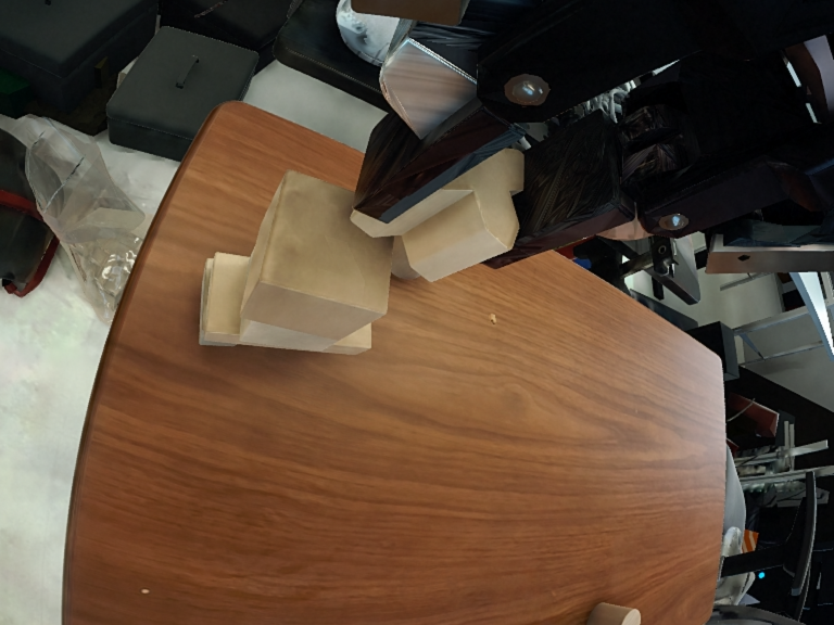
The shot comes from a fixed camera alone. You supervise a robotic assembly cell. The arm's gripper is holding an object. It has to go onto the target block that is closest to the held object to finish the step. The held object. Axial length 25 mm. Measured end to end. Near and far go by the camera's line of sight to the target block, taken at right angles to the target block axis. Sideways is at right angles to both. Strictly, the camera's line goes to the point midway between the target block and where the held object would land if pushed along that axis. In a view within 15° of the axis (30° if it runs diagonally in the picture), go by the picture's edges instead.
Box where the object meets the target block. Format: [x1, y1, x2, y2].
[160, 60, 580, 480]
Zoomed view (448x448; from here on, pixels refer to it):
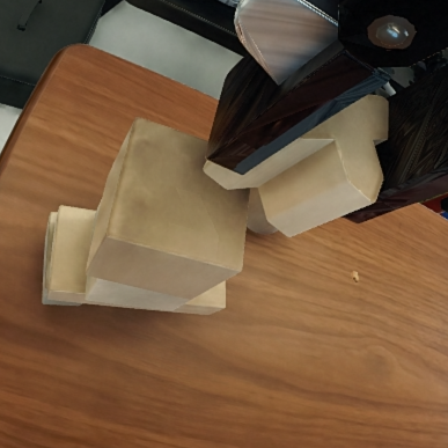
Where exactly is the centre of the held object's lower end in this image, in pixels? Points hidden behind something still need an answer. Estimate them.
(269, 164)
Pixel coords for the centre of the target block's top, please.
(187, 190)
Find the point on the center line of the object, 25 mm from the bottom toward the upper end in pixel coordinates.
(347, 114)
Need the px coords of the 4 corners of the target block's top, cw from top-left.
(136, 114), (255, 156), (243, 272), (104, 236)
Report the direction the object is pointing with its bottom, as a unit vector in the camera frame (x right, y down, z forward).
[-0.55, 0.18, 0.82]
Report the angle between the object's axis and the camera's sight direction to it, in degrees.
40°
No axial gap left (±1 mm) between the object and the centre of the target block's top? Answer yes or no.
no
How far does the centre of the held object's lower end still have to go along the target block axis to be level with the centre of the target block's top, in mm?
7 mm
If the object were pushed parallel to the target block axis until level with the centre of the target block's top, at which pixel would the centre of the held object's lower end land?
(253, 178)
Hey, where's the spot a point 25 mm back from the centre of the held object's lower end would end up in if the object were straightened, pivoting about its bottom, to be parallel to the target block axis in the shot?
(342, 102)
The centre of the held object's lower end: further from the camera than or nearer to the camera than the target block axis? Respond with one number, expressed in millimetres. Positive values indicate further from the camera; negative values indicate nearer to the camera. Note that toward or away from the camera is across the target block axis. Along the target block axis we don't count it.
15
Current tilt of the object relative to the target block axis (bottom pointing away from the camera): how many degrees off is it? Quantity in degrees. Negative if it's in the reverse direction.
2
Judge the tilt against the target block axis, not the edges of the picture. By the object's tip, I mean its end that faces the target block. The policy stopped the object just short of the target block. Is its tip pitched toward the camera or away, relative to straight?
Its tip is pitched away from the camera.
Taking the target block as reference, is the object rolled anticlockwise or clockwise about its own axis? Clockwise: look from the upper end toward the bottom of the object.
clockwise
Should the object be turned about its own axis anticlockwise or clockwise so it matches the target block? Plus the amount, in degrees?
anticlockwise, 20°
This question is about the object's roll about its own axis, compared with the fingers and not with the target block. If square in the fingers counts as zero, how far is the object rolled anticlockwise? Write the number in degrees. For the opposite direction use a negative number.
-18
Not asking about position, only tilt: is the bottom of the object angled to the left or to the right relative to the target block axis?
left
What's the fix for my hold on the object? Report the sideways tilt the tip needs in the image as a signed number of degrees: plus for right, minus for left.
5°
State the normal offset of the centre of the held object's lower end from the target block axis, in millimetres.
17 mm
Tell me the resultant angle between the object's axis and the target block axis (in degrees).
5°
